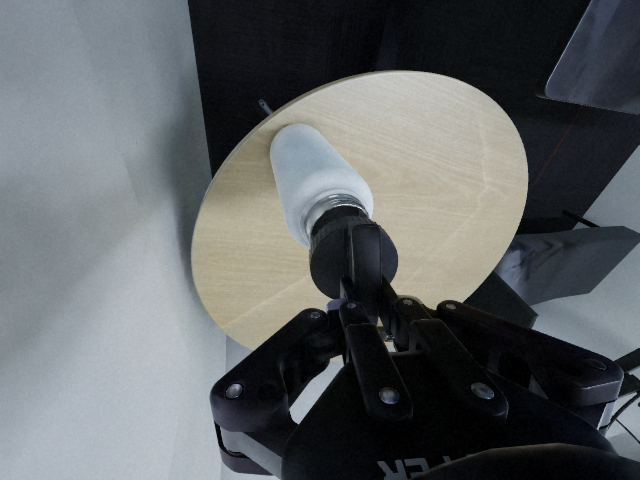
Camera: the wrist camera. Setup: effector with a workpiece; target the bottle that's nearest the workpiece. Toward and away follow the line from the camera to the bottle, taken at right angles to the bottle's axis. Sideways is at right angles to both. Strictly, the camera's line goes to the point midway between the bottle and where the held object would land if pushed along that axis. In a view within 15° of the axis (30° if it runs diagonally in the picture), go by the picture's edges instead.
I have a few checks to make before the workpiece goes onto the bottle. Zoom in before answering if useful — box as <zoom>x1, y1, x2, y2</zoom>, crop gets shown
<zoom>250, 180, 460, 390</zoom>
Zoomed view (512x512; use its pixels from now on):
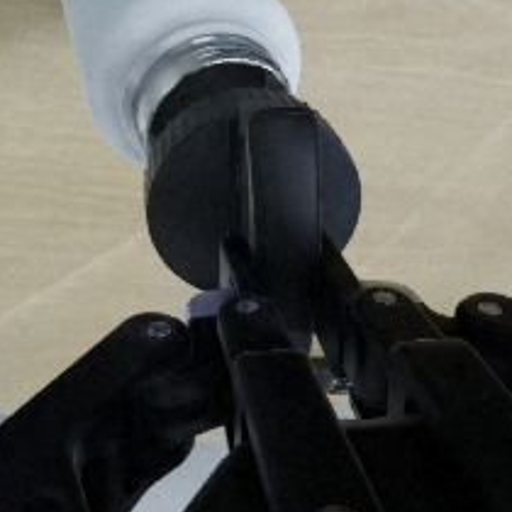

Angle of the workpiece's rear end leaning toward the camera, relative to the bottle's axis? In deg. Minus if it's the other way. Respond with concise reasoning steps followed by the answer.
If it were straight, the workpiece would be seen about 44° from end-on
It's seen about 29° from end-on
Its rear end leans 44 - 29 = 15° toward the camera, so its leading end points away from the camera
Answer: 15

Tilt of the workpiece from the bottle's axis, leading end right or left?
right

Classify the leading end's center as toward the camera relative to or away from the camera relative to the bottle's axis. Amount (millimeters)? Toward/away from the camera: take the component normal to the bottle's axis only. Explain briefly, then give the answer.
Leading end at (243, 181), bottle at (221, 129)
Gap along the axis ≈ 20.4 mm
Pushed straight on, it lands at (226, 147)
Its miss has a component of 17.7 px away from the camera
Scale that way ≈ 2.12 px/mm
Offset = 17.7 / 2.12 = 8.3 mm
Answer: 8.3 mm away

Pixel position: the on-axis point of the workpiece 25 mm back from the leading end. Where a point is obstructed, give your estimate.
(257, 218)

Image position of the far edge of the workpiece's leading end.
(281, 255)

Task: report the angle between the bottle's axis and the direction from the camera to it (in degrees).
38

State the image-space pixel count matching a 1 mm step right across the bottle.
2.8

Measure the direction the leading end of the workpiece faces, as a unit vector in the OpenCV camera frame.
[-0.06, -0.41, 0.91]
